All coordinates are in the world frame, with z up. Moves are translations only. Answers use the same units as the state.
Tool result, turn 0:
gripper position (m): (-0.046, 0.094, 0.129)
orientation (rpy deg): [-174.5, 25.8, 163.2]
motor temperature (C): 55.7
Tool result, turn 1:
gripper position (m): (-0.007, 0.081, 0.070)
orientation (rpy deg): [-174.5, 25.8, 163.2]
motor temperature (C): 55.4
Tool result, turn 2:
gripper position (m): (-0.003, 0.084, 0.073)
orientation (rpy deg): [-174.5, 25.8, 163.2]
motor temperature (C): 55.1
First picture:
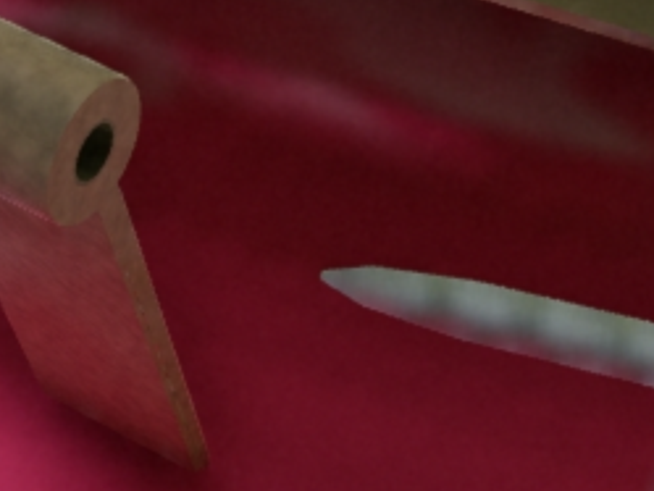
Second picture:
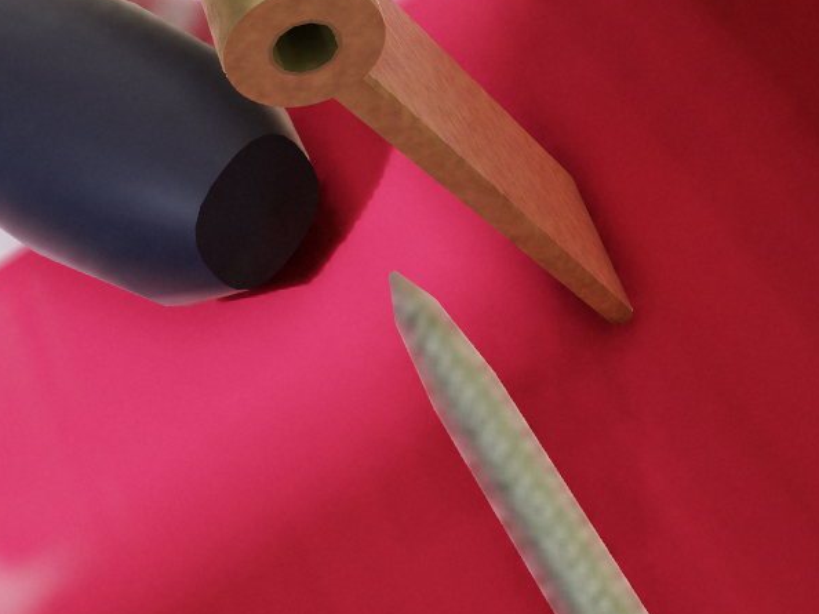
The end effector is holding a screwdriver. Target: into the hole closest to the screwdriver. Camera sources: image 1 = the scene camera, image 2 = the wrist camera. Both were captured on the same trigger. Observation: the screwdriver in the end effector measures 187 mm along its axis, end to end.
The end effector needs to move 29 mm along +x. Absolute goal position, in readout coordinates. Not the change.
(0.026, 0.084, 0.073)

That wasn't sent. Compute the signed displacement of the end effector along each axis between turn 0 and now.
(0.043, -0.010, -0.056)

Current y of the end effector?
0.084 m
